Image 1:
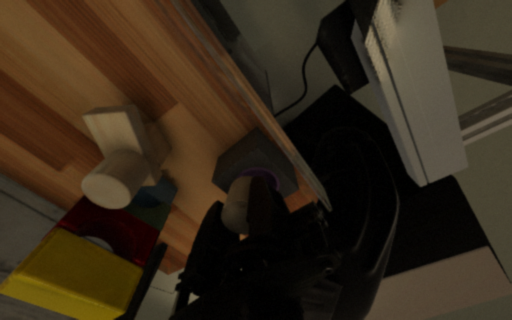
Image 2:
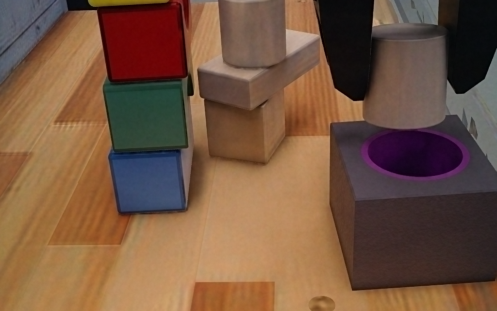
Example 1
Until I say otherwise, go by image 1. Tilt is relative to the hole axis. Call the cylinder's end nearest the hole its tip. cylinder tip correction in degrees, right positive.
-6
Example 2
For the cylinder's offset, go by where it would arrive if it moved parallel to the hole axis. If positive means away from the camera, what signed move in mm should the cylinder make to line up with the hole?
+3.0 mm
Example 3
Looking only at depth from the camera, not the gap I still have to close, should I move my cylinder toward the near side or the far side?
Toward the far side.
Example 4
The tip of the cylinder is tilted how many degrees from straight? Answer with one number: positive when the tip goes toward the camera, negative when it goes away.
-6°
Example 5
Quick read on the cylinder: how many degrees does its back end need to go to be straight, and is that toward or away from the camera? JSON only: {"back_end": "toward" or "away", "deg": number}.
{"back_end": "away", "deg": 6}
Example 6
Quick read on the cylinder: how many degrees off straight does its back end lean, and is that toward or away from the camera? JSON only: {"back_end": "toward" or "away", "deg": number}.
{"back_end": "toward", "deg": 6}
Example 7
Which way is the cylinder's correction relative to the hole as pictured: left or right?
Right
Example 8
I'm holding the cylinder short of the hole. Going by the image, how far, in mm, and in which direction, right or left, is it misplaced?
6.8 mm, left
